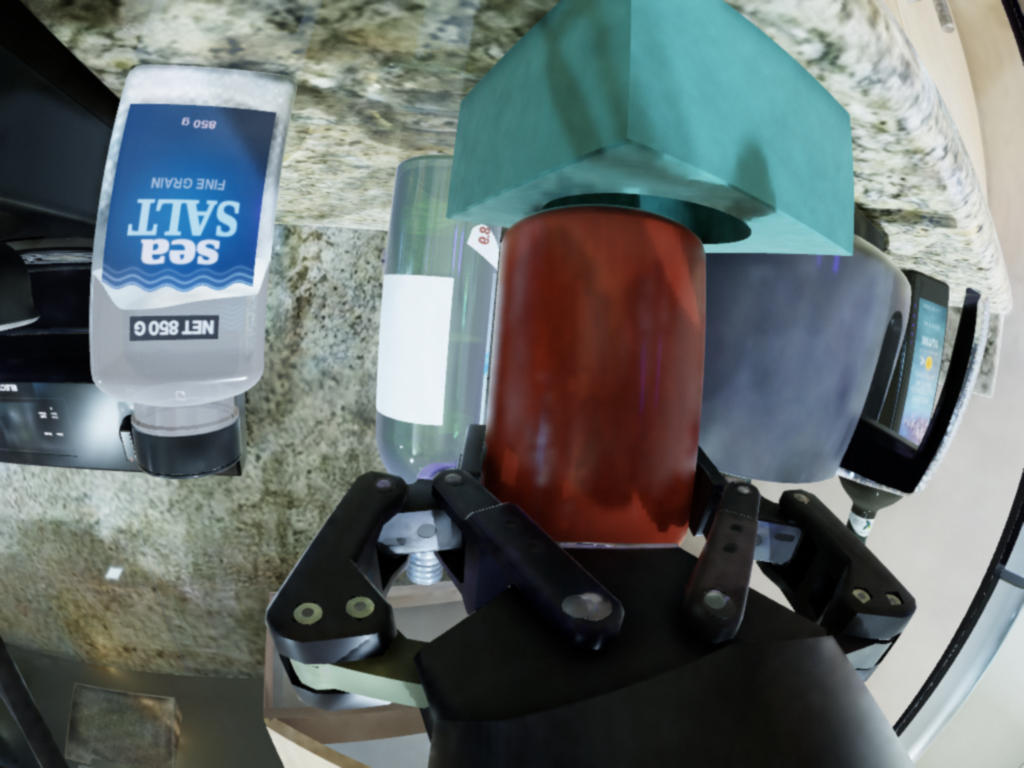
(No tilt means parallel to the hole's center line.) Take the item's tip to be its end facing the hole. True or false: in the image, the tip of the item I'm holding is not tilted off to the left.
False
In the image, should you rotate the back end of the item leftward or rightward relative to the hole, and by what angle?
Leftward, 4°
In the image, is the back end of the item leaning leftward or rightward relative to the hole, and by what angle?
Rightward, 4°
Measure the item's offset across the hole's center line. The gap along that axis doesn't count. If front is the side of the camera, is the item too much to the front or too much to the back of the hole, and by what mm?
Too much to the back, 4.0 mm.
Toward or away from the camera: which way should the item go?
Toward the camera
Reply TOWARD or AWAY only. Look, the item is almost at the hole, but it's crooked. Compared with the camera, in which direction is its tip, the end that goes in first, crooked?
AWAY
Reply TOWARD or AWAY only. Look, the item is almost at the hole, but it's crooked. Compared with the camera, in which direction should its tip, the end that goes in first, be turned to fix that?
TOWARD
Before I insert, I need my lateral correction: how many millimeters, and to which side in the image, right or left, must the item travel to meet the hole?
14.6 mm, right
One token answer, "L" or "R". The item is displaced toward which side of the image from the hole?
L
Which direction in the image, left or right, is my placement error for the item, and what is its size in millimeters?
Left, 14.6 mm
